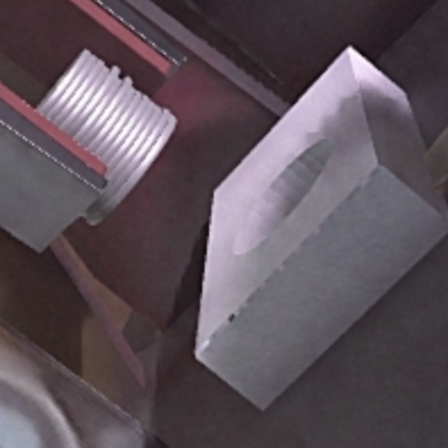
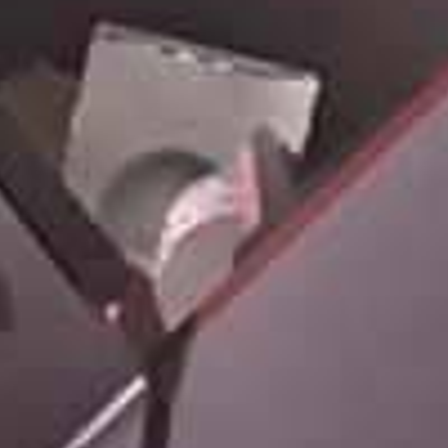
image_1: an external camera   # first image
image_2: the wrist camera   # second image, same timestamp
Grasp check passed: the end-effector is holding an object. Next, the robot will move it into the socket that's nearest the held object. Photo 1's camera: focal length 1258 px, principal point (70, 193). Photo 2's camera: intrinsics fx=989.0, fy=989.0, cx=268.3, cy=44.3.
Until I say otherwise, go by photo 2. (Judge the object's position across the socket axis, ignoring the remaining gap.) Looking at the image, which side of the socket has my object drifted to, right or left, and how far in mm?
Right, 13 mm

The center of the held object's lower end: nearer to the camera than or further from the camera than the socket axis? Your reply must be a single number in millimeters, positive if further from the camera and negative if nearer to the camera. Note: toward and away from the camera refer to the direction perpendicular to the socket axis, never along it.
-5
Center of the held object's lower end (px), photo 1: (134, 171)
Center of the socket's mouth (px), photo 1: (282, 195)
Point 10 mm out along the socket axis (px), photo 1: (241, 162)
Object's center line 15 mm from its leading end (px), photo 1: (70, 121)
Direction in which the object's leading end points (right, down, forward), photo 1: [0.79, 0.61, 0.09]
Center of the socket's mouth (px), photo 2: (166, 215)
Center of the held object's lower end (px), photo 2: (235, 242)
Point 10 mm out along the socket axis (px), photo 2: (162, 231)
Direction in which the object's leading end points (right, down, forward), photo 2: [-0.04, -0.14, 0.99]
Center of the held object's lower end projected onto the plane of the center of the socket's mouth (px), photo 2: (236, 200)
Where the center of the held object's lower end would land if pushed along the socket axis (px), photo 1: (236, 255)
